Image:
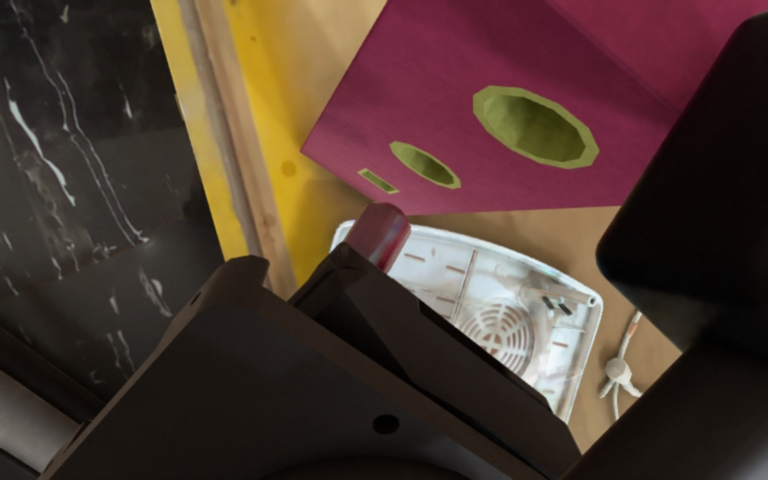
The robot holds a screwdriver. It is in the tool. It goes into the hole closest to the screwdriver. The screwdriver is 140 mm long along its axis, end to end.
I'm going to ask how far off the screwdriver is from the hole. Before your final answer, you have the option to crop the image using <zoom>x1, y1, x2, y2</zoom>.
<zoom>320, 120, 500, 300</zoom>
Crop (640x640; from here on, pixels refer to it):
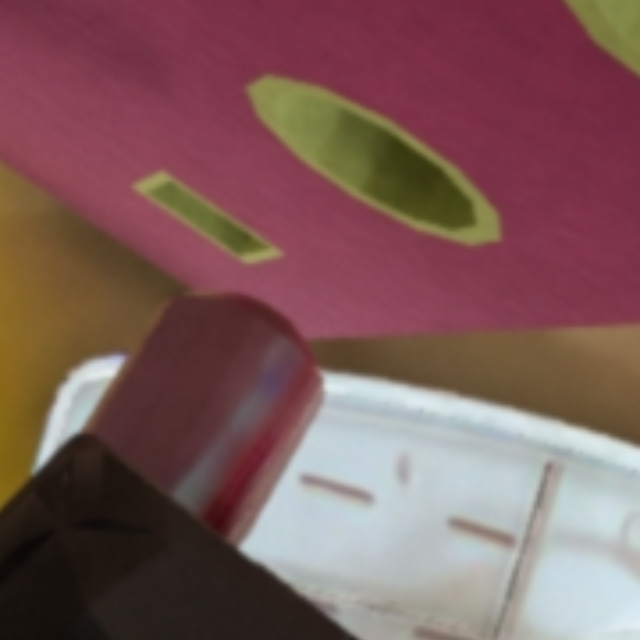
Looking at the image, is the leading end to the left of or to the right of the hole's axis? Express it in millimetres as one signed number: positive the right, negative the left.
-1.5
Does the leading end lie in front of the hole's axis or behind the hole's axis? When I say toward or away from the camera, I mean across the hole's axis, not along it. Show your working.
Leading end at (257, 325), hole at (373, 163)
Gap along the axis ≈ 20.9 mm
Pushed straight in, it lands at (354, 168)
Its miss has a component of 13.8 px away from the viewer
Scale that way ≈ 2.5 px/mm
Offset = 13.8 / 2.5 = 5.5 mm
=> behind
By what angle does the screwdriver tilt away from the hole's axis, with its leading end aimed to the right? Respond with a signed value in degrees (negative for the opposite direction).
-1
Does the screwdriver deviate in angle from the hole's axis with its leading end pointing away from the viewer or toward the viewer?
away
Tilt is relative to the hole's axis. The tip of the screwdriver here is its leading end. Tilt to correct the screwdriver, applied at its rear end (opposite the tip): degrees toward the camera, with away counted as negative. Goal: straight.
-16°
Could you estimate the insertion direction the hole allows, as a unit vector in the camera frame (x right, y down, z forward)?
[0.52, -0.85, 0.10]
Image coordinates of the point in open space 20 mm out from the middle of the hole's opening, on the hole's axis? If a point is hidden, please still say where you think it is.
(278, 318)
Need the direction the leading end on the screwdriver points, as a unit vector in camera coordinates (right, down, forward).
[0.47, -0.80, 0.37]
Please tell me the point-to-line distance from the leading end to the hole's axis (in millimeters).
5.7
